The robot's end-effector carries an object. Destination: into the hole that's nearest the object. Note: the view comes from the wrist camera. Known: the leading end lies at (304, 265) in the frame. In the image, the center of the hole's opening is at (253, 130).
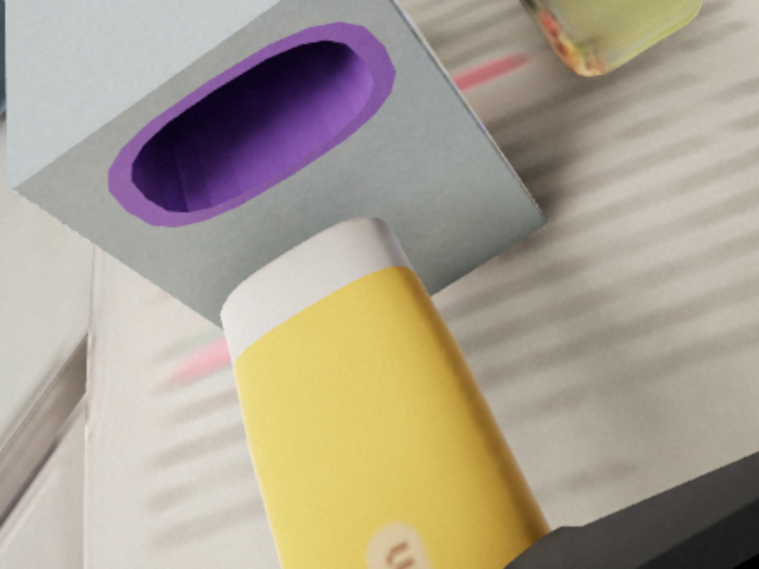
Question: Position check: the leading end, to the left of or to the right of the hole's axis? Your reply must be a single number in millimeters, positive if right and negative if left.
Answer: +0.4
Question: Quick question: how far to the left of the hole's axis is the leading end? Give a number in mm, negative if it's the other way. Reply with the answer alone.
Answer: -0.4
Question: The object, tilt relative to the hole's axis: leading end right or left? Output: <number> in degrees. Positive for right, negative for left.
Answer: -1
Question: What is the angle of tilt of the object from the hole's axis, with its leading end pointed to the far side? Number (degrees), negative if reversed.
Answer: -4
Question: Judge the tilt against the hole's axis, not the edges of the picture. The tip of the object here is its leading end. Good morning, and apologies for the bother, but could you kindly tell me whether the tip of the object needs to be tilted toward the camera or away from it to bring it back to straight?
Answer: Away
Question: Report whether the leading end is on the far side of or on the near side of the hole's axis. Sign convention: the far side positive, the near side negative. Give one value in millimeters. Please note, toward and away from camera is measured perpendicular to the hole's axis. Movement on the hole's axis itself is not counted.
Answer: +19.3
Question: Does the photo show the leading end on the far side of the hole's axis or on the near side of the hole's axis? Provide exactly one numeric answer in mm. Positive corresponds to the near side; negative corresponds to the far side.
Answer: -19.3
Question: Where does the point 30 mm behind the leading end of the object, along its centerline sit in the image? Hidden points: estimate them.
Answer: (387, 484)
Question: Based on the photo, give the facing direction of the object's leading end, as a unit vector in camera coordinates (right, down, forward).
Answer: [-0.31, -0.64, 0.70]
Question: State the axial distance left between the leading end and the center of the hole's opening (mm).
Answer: 7.6 mm
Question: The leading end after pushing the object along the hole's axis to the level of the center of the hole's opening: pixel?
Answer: (289, 224)
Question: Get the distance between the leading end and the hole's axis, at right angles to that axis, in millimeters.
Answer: 19.3 mm
